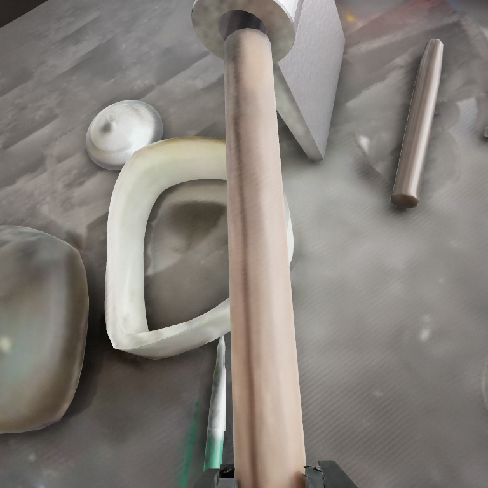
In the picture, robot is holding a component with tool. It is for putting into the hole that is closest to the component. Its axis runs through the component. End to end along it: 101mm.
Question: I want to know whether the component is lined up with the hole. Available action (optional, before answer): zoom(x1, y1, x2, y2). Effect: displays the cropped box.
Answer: zoom(150, 0, 370, 220)
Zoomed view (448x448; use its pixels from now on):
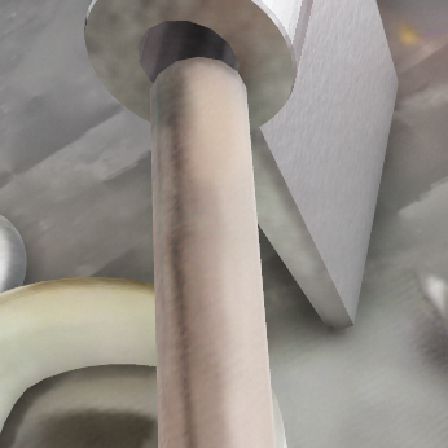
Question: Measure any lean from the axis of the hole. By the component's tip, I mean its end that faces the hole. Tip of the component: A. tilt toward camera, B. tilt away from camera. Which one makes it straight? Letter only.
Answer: A
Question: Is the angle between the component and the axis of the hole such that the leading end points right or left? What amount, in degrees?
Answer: left, 13 degrees
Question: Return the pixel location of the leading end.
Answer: (197, 97)
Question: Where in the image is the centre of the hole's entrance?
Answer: (188, 63)
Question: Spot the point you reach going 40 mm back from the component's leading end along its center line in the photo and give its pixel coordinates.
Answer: (214, 404)
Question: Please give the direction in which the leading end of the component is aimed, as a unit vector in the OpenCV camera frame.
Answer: [-0.04, -0.91, 0.40]
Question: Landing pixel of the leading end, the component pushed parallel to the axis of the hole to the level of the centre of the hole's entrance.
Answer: (206, 67)
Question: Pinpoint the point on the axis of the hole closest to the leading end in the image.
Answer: (180, 93)
